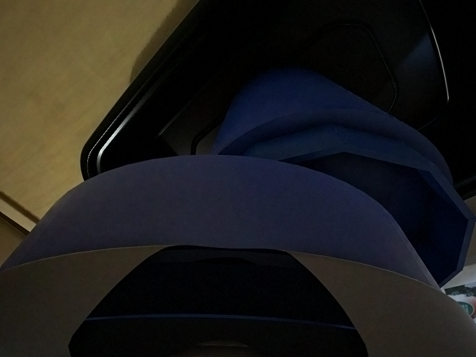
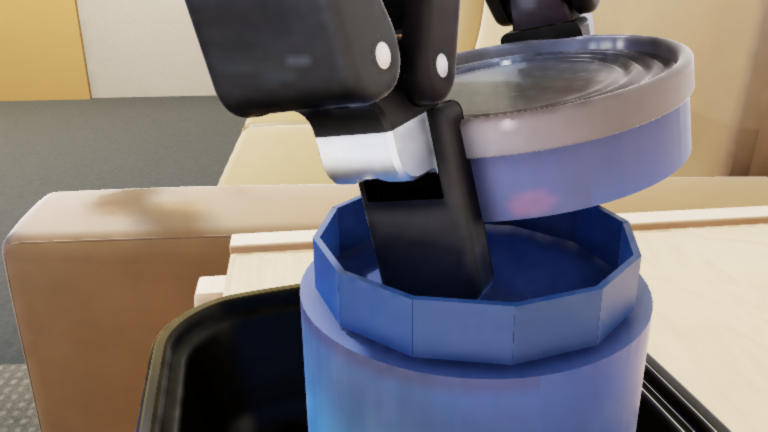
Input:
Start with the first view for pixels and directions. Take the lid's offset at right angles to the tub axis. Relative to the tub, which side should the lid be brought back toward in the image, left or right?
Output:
Right
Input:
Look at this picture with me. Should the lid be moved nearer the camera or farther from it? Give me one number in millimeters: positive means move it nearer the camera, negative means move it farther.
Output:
-4 mm
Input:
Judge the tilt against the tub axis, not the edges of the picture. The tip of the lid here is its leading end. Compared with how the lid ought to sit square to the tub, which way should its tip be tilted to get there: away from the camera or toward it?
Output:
Away from the camera
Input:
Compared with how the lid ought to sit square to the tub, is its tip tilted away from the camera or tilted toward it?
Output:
Toward it
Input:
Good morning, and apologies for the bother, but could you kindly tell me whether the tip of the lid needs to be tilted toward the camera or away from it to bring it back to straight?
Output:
Away
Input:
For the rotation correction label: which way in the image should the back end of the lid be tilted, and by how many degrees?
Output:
Left, 2.5°
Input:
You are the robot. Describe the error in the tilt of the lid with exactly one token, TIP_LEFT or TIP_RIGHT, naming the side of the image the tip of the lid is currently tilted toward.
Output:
TIP_LEFT
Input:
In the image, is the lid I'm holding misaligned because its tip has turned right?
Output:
No
